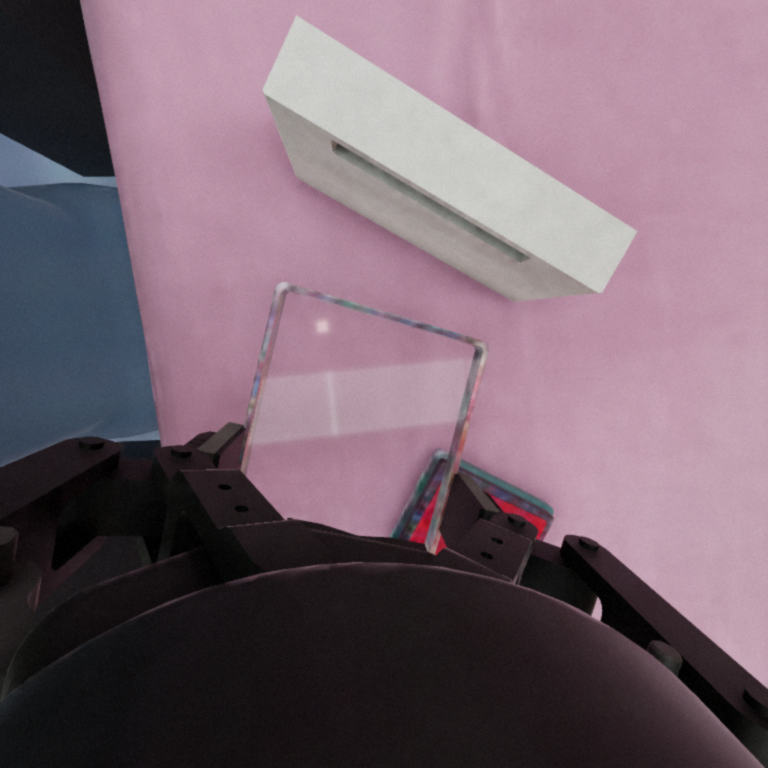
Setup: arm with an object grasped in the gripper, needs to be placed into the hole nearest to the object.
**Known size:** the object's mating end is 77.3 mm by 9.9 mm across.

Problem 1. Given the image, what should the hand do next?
Tilt the object's rear end 12° left, pivoting on its leading end. Move the object 3.2 mm left and 3.3 mm farther from the camera. Then push it straight in.
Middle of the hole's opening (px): (432,205)
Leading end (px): (387,312)
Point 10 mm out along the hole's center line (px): (418,231)
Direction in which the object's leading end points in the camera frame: [0.28, -0.96, -0.10]
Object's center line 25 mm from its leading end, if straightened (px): (354,375)
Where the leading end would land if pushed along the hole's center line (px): (442,207)
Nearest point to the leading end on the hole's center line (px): (379,308)
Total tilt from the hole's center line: 12°
